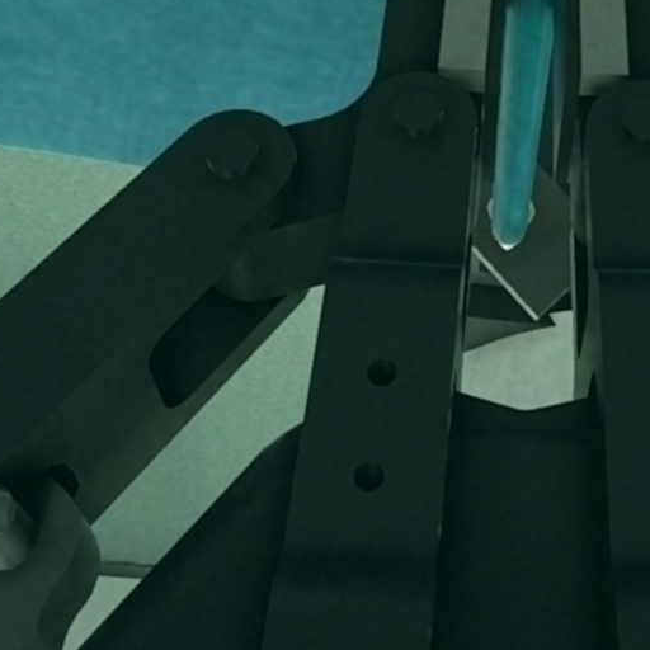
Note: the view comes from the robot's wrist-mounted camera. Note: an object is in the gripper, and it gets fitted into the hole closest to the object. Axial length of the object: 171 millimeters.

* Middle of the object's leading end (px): [506, 249]
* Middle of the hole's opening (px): [511, 209]
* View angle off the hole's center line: 5.7 degrees
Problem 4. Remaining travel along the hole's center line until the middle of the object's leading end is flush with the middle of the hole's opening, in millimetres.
Hard to tell from nearly end-on: about 0 to 10 mm. A side view would settle it.
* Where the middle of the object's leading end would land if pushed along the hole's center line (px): [506, 250]
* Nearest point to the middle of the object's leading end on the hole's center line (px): [511, 208]
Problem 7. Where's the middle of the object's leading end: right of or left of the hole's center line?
Left
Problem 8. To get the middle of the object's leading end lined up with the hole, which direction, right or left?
Right
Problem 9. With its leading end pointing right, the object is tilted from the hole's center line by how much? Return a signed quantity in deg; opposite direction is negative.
-1.4
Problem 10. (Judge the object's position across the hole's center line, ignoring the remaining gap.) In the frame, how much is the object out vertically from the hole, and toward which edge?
9.0 mm, toward the bottom edge
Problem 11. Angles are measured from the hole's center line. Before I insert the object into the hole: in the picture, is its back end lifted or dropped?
Lifted
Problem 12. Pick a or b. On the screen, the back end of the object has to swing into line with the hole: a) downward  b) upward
a
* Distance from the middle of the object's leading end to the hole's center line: 9.0 mm
